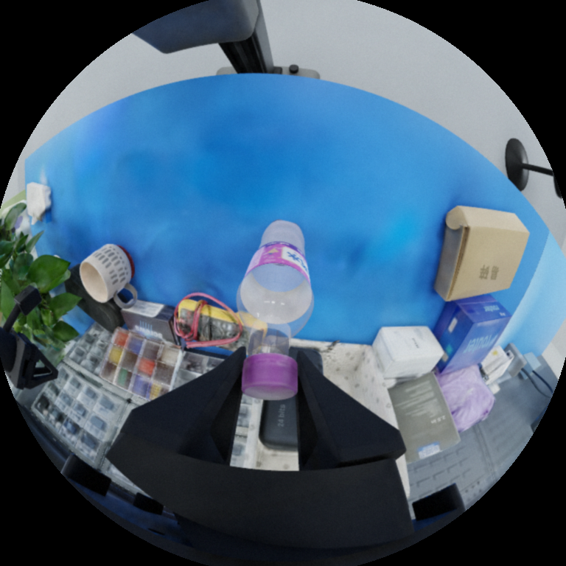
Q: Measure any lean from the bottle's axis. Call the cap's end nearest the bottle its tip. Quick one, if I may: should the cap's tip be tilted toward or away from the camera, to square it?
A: Away
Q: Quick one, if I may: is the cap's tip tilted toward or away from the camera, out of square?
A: Toward
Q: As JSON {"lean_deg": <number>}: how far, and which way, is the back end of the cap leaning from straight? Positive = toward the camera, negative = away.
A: {"lean_deg": -11}
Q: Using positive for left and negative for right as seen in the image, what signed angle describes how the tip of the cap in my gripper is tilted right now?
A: 4°
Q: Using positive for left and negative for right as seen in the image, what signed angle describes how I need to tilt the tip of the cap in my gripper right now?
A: -4°
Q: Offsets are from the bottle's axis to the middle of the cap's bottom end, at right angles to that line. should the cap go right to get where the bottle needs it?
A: no
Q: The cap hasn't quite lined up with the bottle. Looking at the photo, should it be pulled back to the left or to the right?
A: It should be pulled back to the left.
